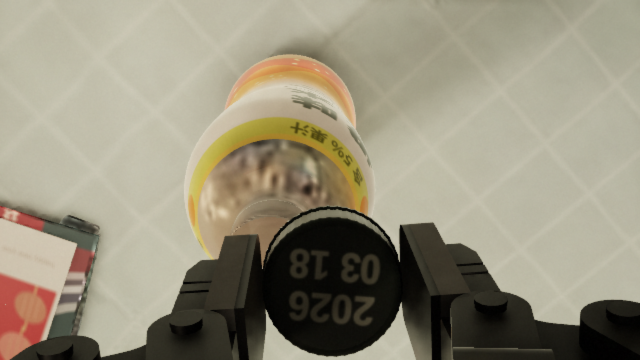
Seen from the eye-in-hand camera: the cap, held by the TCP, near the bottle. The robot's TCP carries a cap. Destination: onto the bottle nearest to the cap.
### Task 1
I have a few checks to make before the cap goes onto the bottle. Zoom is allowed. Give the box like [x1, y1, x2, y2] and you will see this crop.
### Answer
[180, 20, 510, 350]
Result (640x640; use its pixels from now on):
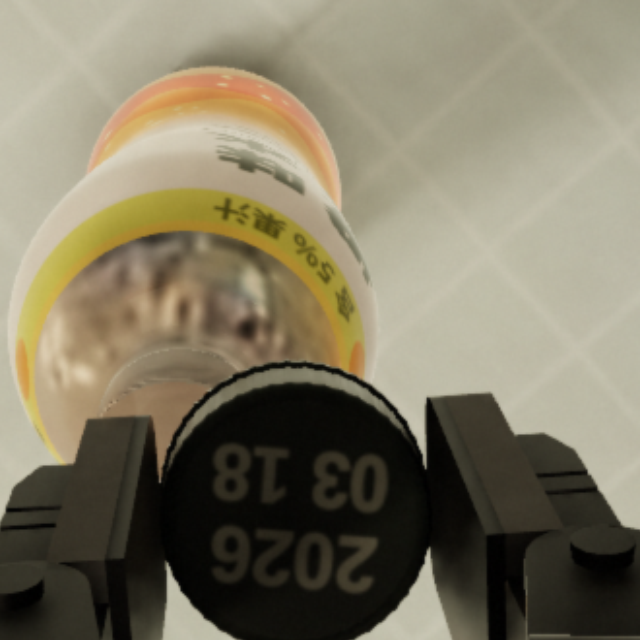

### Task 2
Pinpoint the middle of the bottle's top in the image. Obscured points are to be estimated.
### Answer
[176, 464]

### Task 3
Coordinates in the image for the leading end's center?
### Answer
[293, 491]

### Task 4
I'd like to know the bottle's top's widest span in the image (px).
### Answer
175

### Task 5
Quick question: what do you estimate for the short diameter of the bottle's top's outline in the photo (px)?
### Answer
162

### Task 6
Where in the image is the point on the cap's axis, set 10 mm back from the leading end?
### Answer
[295, 507]

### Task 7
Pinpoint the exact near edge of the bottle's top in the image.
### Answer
[178, 381]

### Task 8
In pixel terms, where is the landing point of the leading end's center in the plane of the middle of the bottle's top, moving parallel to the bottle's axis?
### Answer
[285, 382]

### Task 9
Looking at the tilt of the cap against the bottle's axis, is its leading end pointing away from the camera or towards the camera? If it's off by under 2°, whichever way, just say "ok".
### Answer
away

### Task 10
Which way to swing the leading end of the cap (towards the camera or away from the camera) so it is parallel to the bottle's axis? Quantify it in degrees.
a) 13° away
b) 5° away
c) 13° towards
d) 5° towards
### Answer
c

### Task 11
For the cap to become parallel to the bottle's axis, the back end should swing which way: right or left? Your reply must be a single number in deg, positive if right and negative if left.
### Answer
1

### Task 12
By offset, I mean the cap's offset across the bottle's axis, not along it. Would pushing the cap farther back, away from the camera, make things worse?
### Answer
No
